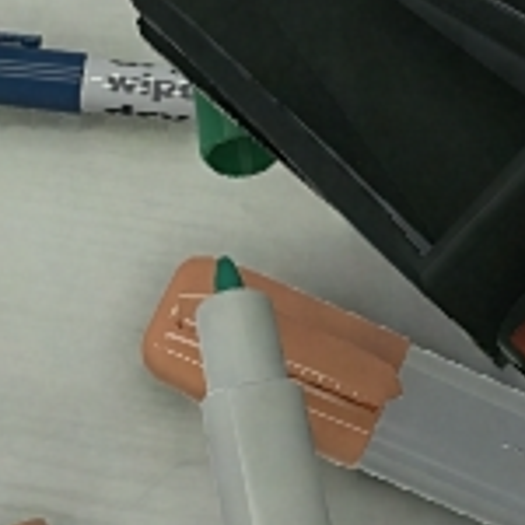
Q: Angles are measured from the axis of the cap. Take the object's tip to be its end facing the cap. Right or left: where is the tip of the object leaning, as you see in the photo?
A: left
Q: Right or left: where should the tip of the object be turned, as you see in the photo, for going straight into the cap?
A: right
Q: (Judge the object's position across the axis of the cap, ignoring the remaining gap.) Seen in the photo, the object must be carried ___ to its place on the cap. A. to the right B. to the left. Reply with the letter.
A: A
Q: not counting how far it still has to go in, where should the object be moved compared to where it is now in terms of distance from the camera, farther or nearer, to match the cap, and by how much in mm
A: farther, 9.8 mm
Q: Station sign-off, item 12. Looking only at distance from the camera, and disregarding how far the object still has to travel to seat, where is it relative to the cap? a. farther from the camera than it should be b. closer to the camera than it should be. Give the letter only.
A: b
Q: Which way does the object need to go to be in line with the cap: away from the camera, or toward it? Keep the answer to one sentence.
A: It needs to go away from the camera.
